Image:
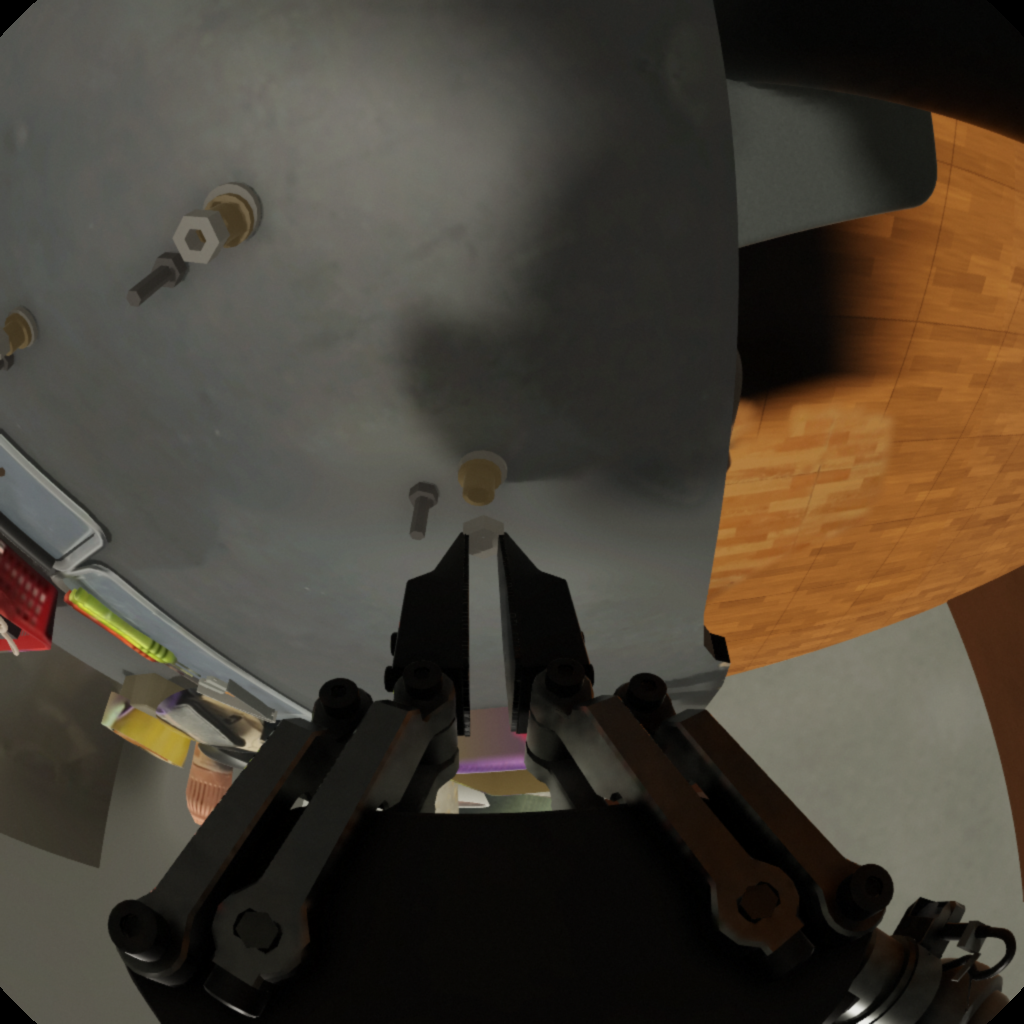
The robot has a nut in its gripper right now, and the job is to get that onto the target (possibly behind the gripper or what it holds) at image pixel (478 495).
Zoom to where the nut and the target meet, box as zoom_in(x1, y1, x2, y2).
zoom_in(420, 460, 540, 580)
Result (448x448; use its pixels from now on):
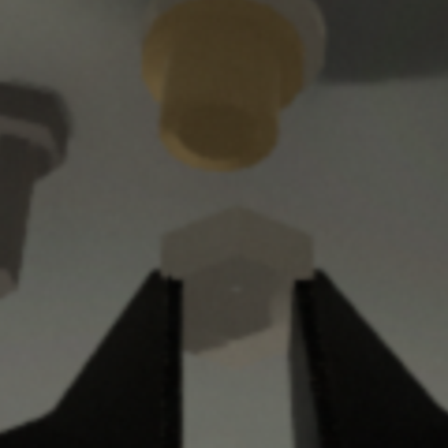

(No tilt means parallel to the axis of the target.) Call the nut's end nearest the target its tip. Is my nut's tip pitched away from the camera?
Yes.

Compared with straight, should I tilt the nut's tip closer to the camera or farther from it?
Closer to the camera.

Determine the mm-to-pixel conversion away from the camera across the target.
8.2

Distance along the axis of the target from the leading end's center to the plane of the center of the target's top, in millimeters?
15.2 mm

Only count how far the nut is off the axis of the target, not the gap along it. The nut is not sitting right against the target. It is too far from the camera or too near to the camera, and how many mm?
Too near to the camera, by 1.8 mm.

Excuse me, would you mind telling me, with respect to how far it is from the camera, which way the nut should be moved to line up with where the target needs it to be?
Farther from the camera

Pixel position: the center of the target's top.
(218, 132)

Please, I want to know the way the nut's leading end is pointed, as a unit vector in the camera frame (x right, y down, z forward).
[-0.06, -0.71, 0.70]

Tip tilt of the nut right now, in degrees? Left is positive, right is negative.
+3°

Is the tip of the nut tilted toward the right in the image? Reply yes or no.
no

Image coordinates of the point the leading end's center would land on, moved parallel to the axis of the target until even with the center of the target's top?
(243, 118)

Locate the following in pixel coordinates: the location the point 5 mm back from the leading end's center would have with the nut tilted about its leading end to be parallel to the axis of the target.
(232, 317)

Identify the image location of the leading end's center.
(235, 264)
